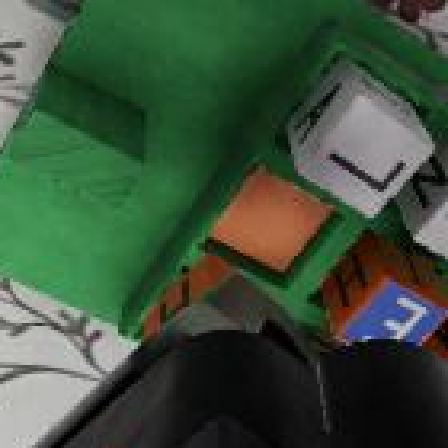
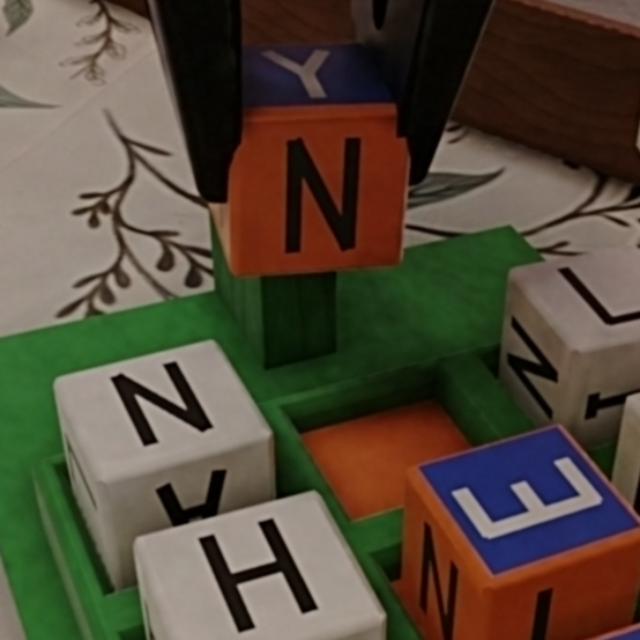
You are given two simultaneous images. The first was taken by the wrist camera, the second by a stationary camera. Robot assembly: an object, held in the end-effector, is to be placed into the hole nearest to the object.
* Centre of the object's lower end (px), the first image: (213, 310)
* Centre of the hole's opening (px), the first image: (272, 230)
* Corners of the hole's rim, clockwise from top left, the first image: (257, 165), (346, 214), (285, 289), (198, 246)
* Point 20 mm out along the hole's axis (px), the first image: (282, 285)
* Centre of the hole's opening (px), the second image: (398, 436)
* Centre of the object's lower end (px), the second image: (301, 234)
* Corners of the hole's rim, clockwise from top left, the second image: (280, 405), (439, 364), (521, 468), (350, 519)
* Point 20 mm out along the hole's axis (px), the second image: (403, 308)
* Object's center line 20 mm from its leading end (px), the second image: (306, 73)
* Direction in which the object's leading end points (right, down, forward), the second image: [-0.08, 0.81, 0.59]
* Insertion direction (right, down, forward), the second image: [-0.05, 0.77, 0.64]
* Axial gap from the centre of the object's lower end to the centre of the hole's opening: 25.8 mm
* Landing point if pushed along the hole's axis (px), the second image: (305, 402)
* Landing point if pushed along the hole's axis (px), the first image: (208, 237)

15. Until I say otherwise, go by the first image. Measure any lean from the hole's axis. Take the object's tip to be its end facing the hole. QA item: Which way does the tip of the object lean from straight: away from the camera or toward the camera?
The tip leans 4° away from the camera.

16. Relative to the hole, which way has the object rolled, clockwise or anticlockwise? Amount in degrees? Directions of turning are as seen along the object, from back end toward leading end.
Clockwise, 10 deg
